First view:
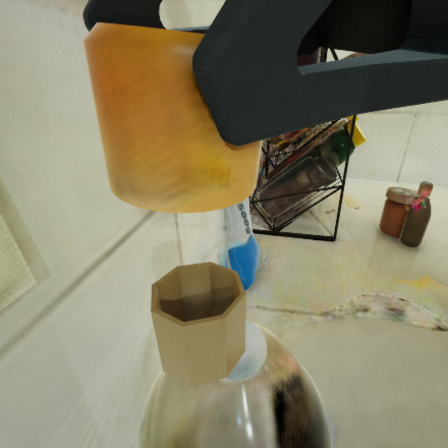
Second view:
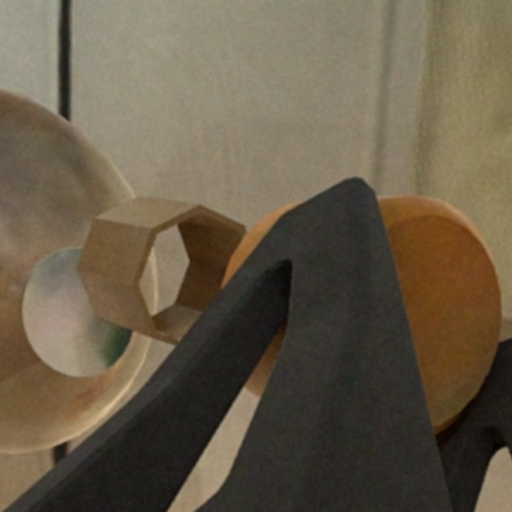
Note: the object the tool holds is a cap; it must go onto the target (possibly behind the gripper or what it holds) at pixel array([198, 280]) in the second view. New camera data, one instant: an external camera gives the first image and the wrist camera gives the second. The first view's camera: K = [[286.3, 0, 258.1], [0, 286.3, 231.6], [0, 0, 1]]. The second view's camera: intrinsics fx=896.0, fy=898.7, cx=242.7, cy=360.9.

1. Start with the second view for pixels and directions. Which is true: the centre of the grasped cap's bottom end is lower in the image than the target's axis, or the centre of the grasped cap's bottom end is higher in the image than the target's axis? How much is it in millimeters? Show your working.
Leading end at [310, 308], target at [198, 280]
Gap along the axis ≈ 34.4 mm
Pushed straight on, it lands at [200, 279]
Its miss has a component of 1.1 px up in the image
Scale that way ≈ 5.27 px/mm
Offset = 1.1 / 5.27 = 0.2 mm
Answer: Higher, 0.2 mm

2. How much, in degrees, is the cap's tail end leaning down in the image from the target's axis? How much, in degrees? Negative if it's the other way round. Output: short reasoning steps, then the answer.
Leading end at [310, 308]
20 mm back along its center line: [389, 324]
If it were straight, that would be at [396, 330]
The difference has a component of 4.4 px up in the image
At about 7.12 px/mm, that's 4.4 / 7.12 = 0.6 mm
Its tail end leans asin(0.6 / 20) = 2° that way, so its leading end points down in the image
Answer: -2

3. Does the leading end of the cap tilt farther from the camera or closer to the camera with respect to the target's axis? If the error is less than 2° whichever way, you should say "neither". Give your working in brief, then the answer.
Leading end at [310, 308]
20 mm back along its center line: [389, 324]
If it were straight, that would be at [396, 330]
The difference has a component of 8.0 px closer to the camera
At about 5.12 px/mm, that's 8.0 / 5.12 = 1.6 mm
Its tail end leans asin(1.6 / 20) = 5° that way, so its leading end points farther from the camera
Answer: Farther

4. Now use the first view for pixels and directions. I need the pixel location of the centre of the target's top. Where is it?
[198, 289]

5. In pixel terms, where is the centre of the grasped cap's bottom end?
[186, 178]

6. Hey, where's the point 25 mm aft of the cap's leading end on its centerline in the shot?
[181, 55]

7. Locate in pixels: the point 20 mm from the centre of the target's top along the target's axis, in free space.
[193, 230]

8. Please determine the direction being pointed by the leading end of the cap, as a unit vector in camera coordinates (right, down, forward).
[-0.09, 0.84, 0.54]

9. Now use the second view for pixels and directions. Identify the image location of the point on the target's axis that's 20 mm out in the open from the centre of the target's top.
[257, 295]

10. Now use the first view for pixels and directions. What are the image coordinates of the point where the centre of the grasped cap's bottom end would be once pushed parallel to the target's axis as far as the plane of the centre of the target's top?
[197, 289]
